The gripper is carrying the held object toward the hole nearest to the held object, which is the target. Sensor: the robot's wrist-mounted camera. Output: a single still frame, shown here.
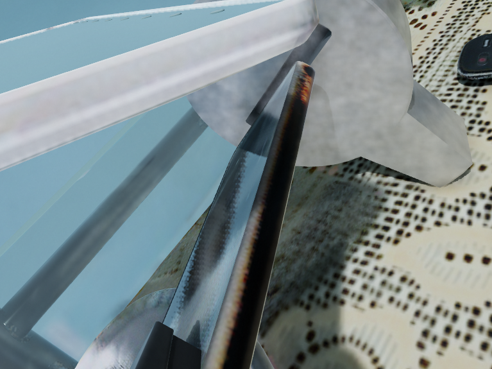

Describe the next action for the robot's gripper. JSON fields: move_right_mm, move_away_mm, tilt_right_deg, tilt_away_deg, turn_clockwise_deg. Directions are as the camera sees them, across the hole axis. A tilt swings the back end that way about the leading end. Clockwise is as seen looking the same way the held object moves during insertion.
{"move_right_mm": 1.2, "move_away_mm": -11.1, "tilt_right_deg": 0, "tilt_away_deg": 4, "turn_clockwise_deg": 0}
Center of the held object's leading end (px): (271, 112)
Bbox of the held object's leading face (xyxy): [238, 62, 310, 154]
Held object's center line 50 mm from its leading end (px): (248, 180)
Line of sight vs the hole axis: 37.7 degrees
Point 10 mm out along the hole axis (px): (280, 93)
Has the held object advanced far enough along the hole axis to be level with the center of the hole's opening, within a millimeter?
No
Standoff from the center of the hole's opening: 14 mm
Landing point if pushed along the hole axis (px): (277, 96)
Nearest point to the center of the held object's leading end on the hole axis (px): (278, 97)
